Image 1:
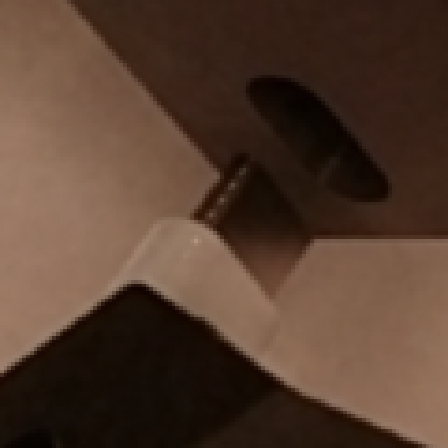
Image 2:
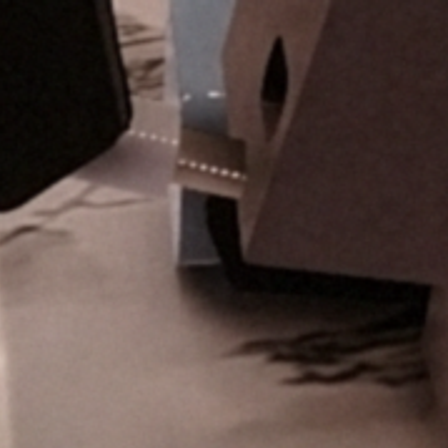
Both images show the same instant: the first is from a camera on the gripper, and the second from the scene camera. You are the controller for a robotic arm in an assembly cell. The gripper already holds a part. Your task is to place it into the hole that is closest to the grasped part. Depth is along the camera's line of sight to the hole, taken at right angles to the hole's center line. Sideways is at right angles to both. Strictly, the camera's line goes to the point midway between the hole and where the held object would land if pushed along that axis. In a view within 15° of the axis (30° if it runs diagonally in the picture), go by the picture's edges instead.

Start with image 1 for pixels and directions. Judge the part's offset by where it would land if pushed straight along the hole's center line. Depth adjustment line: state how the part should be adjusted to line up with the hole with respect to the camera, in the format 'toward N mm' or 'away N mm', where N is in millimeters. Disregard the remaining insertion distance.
toward 7.6 mm
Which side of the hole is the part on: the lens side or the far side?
the far side
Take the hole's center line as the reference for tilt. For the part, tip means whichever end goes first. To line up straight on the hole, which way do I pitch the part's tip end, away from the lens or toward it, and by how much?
Toward the lens, 6°
